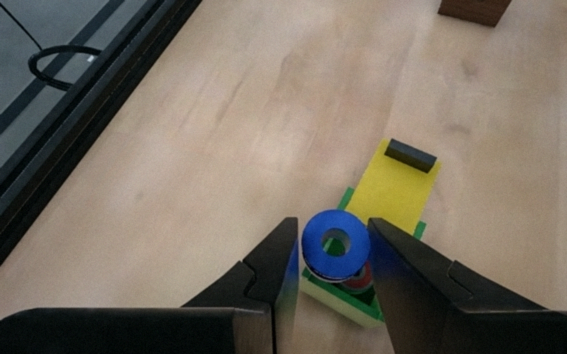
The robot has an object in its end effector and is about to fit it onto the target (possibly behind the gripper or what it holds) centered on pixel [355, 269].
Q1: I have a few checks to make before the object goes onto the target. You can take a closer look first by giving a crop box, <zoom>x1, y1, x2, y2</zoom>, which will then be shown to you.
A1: <zoom>220, 180, 380, 340</zoom>
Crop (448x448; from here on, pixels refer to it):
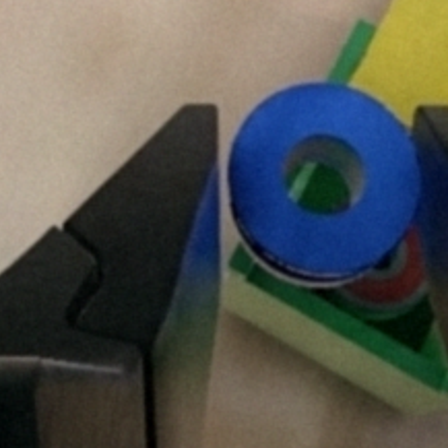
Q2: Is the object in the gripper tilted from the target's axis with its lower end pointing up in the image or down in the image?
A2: up
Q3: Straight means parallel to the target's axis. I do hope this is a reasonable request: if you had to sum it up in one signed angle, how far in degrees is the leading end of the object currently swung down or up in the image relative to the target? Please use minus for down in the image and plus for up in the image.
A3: +4.7°
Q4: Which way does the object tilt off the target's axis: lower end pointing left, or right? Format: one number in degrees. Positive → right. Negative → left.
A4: 1.8
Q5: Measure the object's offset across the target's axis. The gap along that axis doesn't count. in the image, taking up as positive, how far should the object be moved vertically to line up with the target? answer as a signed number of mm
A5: +2.0 mm
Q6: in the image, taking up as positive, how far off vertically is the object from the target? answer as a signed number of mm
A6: -2.0 mm
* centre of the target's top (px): (378, 249)
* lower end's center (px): (314, 198)
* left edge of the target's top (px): (316, 250)
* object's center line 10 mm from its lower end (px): (321, 181)
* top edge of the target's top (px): (372, 189)
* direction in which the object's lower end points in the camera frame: [0.06, 0.38, 0.92]
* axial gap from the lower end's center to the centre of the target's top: 39.1 mm
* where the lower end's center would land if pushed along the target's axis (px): (289, 263)
